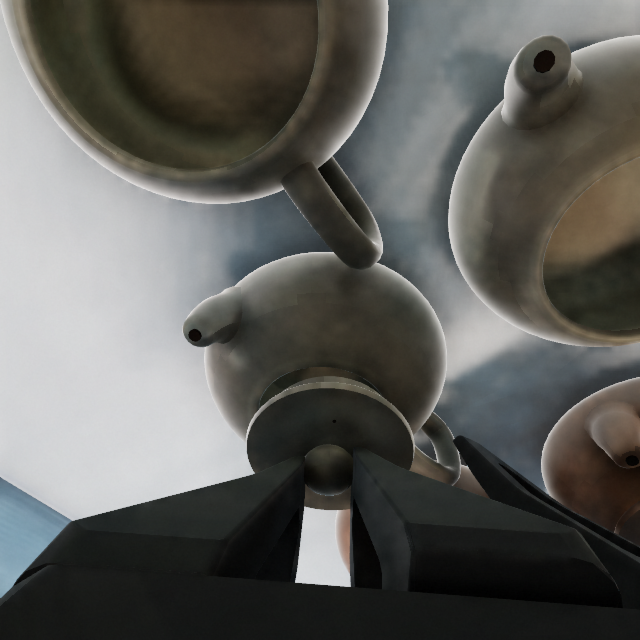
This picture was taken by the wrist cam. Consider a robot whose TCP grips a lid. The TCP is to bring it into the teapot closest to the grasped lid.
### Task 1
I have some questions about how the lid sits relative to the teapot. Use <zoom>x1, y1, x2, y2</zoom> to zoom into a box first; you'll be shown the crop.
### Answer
<zoom>190, 220, 500, 530</zoom>
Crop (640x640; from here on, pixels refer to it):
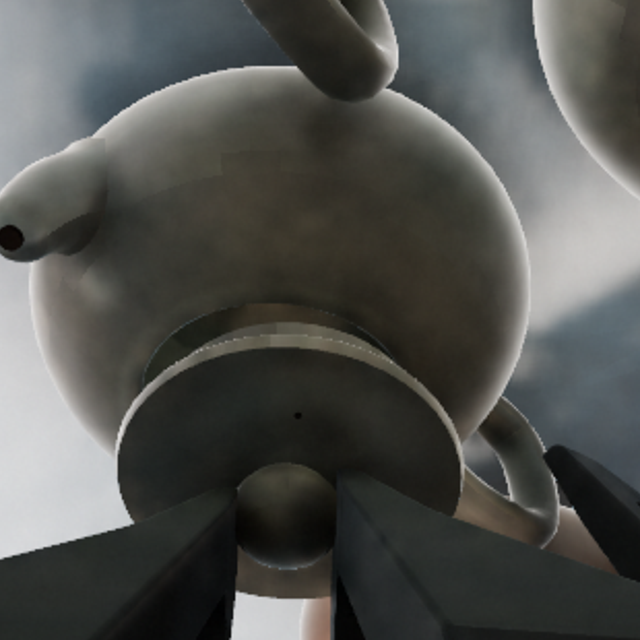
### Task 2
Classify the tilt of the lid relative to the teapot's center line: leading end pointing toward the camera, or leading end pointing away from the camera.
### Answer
Away
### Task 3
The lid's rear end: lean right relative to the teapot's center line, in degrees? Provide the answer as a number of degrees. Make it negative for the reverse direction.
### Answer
-0.4
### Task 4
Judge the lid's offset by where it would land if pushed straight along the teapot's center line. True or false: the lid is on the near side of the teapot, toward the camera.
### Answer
True
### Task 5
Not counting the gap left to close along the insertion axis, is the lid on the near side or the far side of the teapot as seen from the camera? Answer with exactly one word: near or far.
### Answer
near
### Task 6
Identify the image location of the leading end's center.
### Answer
(290, 426)
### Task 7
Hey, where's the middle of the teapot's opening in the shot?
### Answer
(273, 409)
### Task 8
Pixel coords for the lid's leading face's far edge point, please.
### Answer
(285, 520)
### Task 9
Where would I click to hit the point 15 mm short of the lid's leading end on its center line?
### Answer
(286, 511)
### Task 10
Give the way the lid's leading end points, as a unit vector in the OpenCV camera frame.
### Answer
[0.05, -0.49, 0.87]
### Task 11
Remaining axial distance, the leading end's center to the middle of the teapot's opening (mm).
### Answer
8.3 mm
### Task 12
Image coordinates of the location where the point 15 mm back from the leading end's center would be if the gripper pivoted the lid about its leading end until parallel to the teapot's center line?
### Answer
(286, 518)
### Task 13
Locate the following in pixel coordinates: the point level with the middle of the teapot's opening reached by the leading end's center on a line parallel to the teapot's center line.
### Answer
(291, 383)
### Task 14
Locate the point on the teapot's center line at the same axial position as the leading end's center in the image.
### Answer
(270, 453)
